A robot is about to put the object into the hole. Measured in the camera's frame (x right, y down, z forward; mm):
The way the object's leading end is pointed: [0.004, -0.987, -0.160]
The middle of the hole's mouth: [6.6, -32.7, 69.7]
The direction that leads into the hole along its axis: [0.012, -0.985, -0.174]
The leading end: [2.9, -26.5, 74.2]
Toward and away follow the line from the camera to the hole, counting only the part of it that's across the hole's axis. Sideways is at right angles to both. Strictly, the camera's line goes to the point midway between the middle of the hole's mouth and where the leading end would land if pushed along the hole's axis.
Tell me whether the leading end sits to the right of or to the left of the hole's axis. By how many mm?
3.8 mm left

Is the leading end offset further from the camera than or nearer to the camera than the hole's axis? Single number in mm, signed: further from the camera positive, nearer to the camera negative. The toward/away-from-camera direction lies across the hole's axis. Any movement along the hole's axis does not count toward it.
3.1

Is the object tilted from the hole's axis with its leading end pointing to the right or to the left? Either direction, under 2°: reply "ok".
ok

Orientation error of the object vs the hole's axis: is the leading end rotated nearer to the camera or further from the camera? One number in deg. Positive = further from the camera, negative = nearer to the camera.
1
